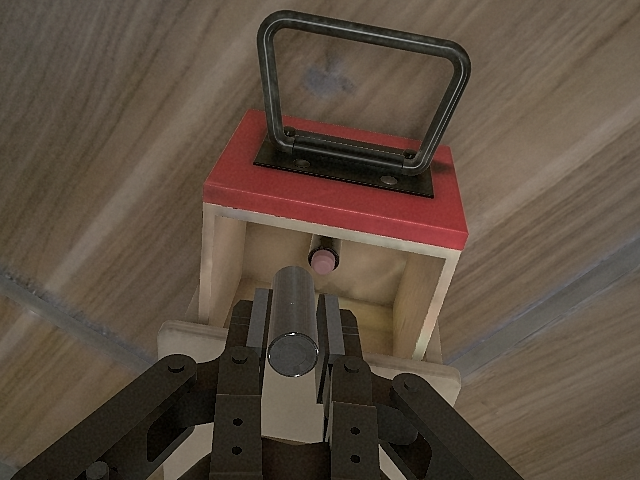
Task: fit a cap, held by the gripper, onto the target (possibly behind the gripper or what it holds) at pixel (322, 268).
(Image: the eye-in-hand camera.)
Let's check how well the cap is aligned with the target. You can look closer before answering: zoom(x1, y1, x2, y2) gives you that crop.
zoom(230, 190, 410, 370)
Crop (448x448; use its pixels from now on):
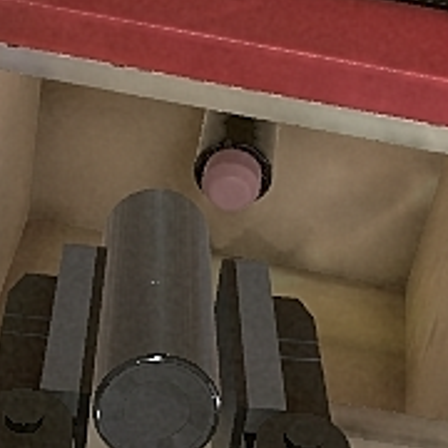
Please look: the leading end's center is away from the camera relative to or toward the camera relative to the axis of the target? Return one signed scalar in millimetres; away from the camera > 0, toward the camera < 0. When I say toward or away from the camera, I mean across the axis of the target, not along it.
-10
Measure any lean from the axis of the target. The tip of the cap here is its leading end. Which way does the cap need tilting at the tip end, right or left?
Right
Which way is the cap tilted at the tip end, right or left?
Left
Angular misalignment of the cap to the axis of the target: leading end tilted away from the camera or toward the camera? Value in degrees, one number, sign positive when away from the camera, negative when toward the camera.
14
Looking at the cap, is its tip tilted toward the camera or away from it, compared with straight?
away
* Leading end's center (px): (156, 236)
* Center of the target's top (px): (229, 195)
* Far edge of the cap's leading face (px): (149, 283)
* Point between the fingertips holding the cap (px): (159, 328)
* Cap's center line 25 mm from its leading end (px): (156, 304)
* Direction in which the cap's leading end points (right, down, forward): [-0.05, -0.36, 0.93]
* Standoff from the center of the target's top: 28 mm
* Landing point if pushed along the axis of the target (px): (176, 145)
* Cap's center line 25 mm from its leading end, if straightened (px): (134, 332)
